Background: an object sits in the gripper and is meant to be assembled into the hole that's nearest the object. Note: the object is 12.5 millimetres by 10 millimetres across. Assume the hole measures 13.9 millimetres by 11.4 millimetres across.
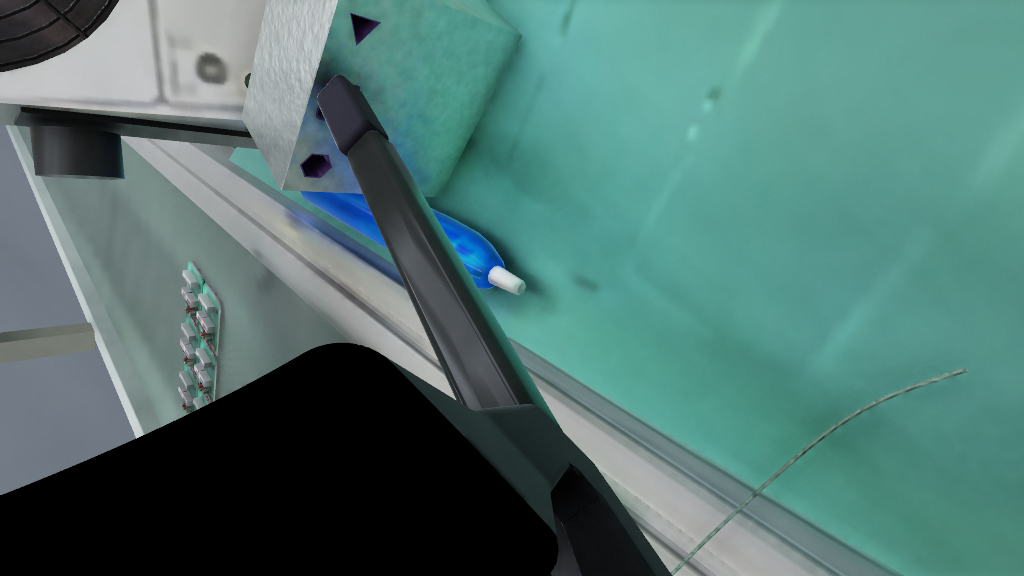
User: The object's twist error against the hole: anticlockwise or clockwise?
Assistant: The twist error is clockwise.

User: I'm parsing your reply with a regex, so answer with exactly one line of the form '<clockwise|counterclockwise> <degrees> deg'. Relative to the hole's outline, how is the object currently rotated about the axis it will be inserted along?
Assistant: clockwise 25 deg

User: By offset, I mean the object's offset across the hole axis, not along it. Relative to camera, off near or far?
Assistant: Near

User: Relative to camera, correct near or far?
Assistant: Far

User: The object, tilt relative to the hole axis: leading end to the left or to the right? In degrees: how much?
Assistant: 4° right

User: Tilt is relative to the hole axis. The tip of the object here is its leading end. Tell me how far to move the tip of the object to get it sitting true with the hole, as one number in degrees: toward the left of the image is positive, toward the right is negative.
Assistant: 4°

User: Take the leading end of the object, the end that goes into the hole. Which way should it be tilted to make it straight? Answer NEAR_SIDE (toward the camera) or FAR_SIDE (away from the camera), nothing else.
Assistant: NEAR_SIDE

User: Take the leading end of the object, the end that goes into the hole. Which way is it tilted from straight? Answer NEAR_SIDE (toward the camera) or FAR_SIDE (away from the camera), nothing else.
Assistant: FAR_SIDE
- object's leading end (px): (337, 93)
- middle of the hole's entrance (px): (337, 102)
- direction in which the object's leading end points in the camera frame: [-0.43, -0.65, 0.63]
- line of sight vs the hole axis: 39°
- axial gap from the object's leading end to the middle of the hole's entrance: 3.6 mm
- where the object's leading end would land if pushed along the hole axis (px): (333, 87)
